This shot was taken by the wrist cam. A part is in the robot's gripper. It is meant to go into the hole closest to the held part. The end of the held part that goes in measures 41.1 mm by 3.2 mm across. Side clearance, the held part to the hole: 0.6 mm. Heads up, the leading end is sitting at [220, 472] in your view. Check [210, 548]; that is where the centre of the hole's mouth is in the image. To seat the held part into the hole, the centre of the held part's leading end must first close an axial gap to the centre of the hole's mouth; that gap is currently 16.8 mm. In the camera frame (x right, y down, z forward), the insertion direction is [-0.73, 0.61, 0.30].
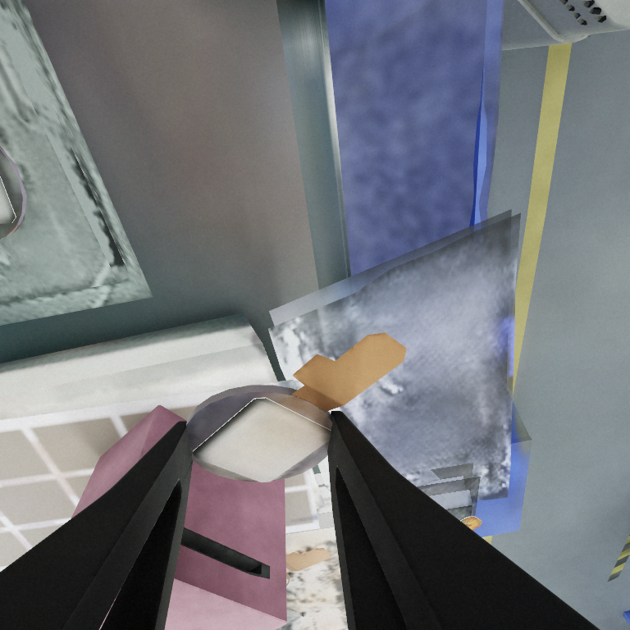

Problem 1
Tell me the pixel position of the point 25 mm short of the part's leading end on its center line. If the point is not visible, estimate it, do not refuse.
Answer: [269, 433]
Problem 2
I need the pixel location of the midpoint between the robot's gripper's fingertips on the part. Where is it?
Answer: [261, 432]
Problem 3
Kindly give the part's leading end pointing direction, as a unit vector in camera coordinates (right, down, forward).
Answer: [-0.65, 0.61, 0.45]
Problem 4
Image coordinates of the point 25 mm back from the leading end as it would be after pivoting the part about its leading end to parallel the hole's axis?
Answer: [278, 428]
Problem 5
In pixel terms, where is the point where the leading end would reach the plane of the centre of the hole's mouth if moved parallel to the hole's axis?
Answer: [185, 498]
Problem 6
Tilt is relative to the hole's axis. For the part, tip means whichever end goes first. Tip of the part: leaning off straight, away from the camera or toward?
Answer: Away
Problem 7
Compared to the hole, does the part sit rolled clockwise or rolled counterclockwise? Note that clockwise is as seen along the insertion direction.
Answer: Counterclockwise
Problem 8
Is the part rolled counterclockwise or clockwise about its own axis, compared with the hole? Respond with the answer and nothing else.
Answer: Counterclockwise
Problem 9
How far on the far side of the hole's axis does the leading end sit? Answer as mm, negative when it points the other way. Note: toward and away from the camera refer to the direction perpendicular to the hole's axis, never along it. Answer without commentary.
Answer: 0
